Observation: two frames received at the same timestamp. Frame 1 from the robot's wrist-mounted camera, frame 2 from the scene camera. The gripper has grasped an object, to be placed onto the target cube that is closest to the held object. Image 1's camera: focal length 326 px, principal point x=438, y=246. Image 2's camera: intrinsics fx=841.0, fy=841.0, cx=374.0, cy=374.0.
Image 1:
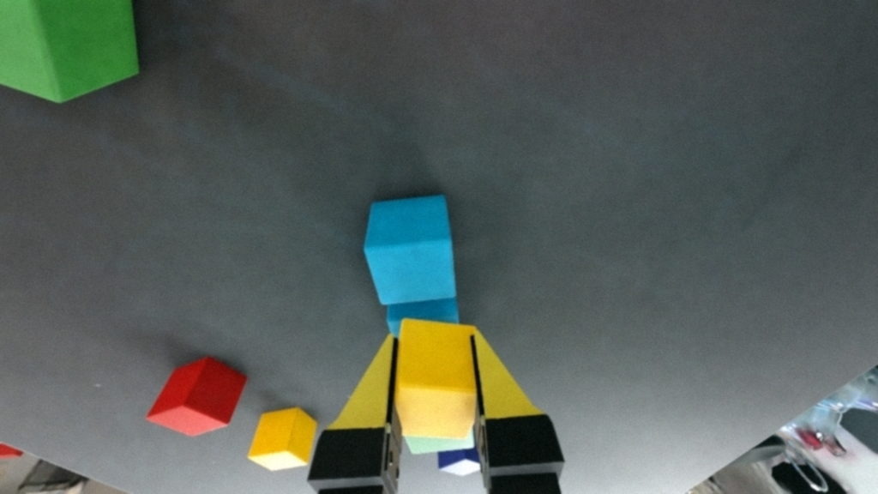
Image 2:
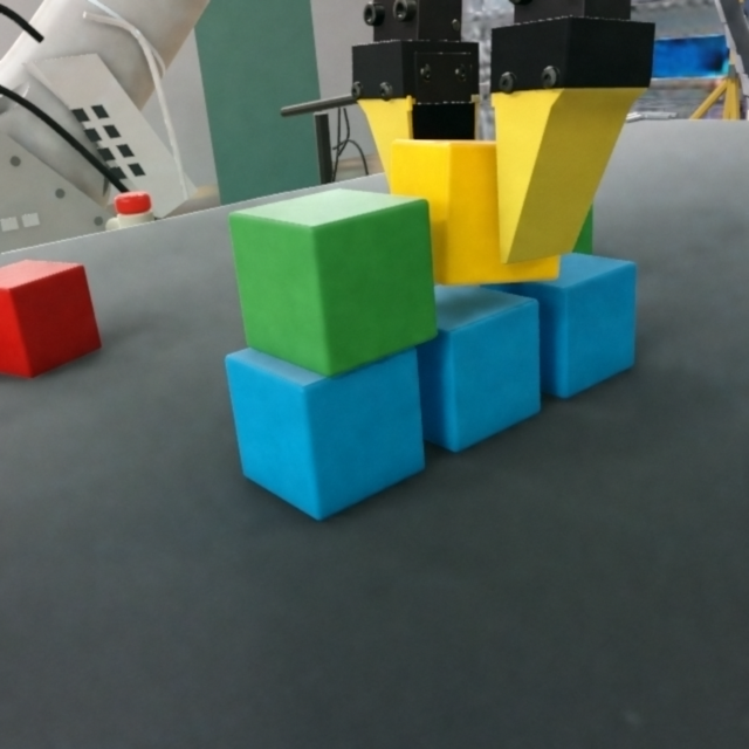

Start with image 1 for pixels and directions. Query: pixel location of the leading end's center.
x=433, y=346

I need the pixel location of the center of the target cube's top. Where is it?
x=426, y=337

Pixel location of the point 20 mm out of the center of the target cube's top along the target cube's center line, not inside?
x=427, y=380

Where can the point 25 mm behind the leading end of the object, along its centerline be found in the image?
x=435, y=402

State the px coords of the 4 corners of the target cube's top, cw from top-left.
x=385, y=320, x=458, y=313, x=461, y=352, x=398, y=359

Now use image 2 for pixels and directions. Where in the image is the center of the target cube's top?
x=450, y=303

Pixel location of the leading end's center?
x=470, y=272

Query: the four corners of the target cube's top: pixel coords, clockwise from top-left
x=362, y=308, x=451, y=279, x=541, y=298, x=449, y=333

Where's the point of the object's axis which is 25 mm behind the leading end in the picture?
x=475, y=163

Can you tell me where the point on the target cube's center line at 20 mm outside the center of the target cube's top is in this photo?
x=446, y=221

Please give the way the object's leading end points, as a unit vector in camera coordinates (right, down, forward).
[-0.02, 0.96, 0.29]

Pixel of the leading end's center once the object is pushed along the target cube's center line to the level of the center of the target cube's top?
x=471, y=301

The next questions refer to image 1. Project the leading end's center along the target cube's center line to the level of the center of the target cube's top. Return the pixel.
x=432, y=331

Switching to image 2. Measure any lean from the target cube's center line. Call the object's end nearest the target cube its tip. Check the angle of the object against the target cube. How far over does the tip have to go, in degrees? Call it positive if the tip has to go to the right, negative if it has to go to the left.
+6°

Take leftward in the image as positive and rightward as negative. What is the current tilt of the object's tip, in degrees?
6°

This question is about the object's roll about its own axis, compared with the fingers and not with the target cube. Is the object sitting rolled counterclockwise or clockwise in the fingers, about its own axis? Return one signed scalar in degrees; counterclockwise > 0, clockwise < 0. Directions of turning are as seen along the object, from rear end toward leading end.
-16

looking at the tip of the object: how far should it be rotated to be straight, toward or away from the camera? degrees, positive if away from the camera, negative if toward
+6°

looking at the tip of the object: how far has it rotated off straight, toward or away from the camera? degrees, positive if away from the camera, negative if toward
-6°

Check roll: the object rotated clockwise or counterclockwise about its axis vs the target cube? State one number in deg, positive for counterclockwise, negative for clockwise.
-17

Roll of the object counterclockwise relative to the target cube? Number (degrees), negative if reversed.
-17

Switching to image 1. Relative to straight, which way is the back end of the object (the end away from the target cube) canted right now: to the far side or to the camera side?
Camera side

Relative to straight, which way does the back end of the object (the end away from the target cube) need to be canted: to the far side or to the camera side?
Far side
